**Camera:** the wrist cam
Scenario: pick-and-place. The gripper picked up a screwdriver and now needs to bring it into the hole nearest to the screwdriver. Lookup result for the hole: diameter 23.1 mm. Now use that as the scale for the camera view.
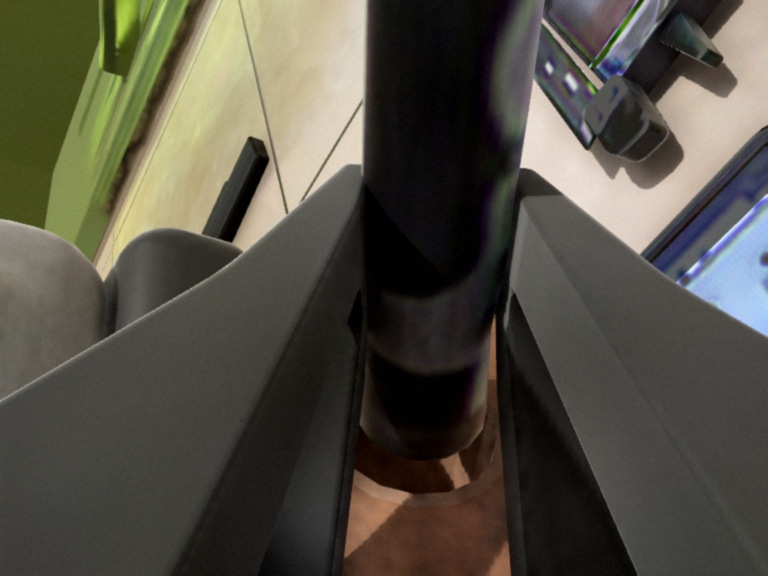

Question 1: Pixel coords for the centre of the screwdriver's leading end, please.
(420, 411)

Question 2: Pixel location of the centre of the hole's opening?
(414, 429)

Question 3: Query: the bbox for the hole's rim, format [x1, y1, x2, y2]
[334, 377, 494, 493]

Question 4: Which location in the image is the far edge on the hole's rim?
(423, 378)

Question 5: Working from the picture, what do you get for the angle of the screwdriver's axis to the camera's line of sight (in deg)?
38

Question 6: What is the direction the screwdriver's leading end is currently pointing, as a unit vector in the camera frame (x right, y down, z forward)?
[-0.01, 0.74, 0.67]

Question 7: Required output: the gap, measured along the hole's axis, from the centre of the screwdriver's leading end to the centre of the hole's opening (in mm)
2.5

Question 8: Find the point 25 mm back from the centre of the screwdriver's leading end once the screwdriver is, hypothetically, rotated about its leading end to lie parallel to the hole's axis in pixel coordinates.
(444, 263)

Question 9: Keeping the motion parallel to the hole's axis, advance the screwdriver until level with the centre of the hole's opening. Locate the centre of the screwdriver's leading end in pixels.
(418, 424)

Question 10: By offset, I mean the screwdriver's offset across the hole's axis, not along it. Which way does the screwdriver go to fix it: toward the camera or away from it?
Toward the camera, 1.3 mm.

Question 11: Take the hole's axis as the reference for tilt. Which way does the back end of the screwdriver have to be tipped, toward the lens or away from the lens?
Away from the lens

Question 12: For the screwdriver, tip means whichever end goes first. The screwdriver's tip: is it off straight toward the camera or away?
Away, by 10°.
